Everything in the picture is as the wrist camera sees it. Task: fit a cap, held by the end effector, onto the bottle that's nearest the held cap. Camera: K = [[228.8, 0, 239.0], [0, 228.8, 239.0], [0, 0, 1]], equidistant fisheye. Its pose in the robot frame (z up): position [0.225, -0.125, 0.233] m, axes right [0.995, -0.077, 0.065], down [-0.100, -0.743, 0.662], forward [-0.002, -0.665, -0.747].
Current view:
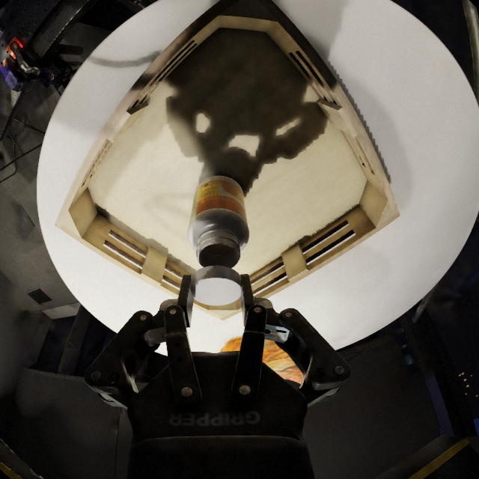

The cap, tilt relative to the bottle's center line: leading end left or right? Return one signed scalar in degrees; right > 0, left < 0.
0

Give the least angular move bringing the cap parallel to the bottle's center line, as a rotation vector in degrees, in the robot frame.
[-3, 0, 0]

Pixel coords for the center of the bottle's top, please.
(218, 258)

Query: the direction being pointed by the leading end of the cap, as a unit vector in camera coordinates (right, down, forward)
[-0.07, -0.70, 0.71]

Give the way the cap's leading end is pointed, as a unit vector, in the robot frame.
[0.00, 0.05, -1.00]

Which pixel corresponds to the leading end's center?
(216, 281)

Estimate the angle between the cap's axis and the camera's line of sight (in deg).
55 deg

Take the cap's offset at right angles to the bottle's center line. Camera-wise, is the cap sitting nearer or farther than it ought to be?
farther

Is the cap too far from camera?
Yes

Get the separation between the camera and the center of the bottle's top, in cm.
18.9 cm

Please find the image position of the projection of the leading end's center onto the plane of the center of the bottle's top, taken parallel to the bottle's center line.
(216, 264)

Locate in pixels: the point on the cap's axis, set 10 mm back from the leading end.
(216, 292)

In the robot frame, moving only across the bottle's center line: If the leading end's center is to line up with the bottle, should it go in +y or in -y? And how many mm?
+y, 7.6 mm

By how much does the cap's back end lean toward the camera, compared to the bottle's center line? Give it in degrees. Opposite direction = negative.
-3

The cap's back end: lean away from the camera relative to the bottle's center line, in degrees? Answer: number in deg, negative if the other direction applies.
3

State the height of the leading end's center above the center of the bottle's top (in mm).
18.4 mm

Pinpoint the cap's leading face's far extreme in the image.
(216, 295)

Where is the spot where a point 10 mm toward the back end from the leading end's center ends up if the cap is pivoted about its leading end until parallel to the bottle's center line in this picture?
(216, 291)
